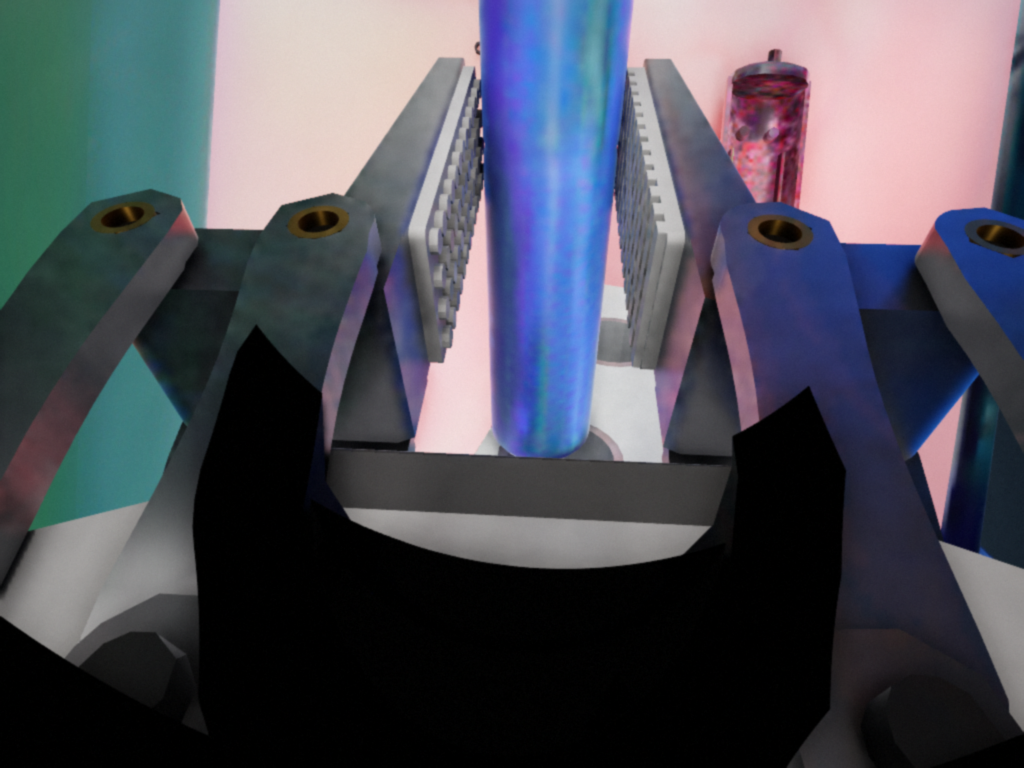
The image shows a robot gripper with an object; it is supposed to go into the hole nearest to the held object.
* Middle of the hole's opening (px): [560, 457]
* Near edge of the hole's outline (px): [558, 495]
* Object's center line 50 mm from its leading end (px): [546, 250]
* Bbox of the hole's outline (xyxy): [507, 423, 614, 496]
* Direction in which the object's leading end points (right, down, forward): [0.00, 0.79, 0.61]
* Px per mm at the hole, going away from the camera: 2.7
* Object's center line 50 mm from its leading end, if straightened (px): [549, 246]
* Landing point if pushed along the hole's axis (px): [539, 438]
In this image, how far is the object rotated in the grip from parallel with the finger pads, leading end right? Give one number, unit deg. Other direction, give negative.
0.0
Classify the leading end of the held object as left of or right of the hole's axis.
Left
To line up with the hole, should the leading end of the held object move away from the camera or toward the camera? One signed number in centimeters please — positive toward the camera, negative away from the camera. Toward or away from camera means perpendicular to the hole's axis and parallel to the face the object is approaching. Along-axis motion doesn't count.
0.64
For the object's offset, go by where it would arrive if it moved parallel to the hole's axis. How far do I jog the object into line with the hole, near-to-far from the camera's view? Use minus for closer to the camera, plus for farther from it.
-6.4 mm
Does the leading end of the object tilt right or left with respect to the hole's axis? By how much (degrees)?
Right, 0.6°
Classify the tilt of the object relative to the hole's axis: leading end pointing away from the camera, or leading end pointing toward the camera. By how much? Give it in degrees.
Away, 2.4°
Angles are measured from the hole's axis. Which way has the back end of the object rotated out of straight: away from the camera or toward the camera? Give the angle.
Toward the camera, 2.4°
